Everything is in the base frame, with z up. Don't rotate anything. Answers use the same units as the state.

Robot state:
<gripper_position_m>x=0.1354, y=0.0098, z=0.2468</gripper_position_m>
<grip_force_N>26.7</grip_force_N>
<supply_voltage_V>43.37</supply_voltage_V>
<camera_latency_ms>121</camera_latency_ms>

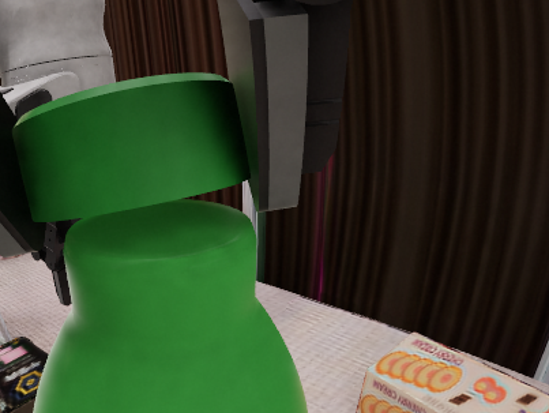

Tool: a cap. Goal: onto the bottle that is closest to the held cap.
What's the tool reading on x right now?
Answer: 0.1354

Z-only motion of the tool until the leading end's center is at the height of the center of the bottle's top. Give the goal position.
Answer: x=0.1354, y=0.0098, z=0.2423

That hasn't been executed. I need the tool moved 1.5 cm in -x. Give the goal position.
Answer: x=0.1204, y=0.0098, z=0.2468

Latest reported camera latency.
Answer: 121 ms
